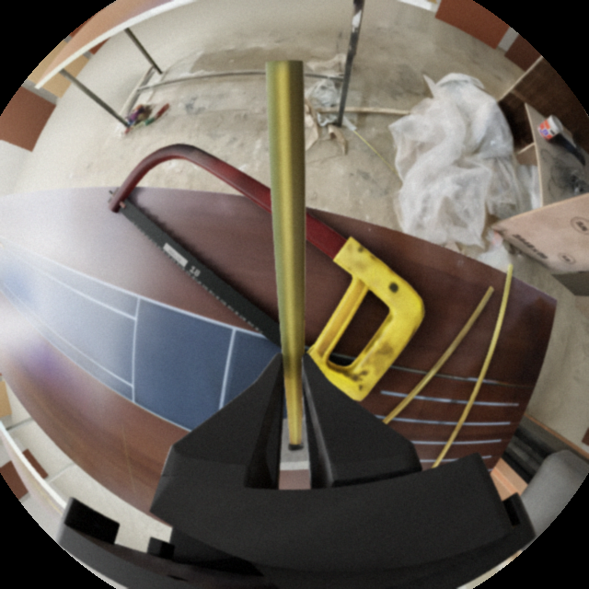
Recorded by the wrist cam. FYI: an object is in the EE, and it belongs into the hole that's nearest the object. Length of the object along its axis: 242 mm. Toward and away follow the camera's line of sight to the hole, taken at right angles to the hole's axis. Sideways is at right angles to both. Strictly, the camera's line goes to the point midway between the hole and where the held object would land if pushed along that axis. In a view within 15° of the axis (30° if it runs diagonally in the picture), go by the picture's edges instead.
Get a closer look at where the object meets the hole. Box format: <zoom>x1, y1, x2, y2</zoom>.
<zoom>250, 380, 350, 480</zoom>
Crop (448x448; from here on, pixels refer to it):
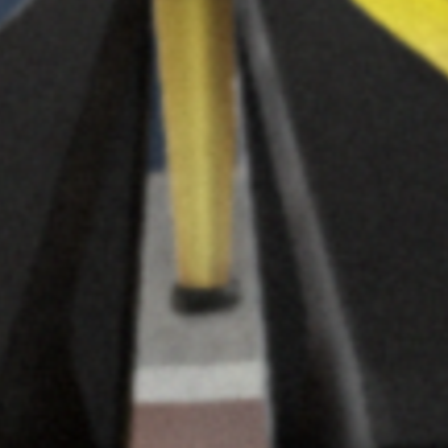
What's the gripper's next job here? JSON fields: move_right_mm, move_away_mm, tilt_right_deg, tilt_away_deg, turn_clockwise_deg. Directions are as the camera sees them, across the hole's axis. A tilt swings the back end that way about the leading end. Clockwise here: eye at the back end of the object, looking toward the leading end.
{"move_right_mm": -1.2, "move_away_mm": 3.9, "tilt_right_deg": -7, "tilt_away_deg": 15, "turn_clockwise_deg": 0}
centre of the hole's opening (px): [206, 294]
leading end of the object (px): [204, 276]
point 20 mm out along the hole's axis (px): [184, 250]
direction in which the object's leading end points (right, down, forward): [0.01, 0.80, 0.59]
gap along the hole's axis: 13.6 mm
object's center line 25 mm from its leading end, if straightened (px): [173, 215]
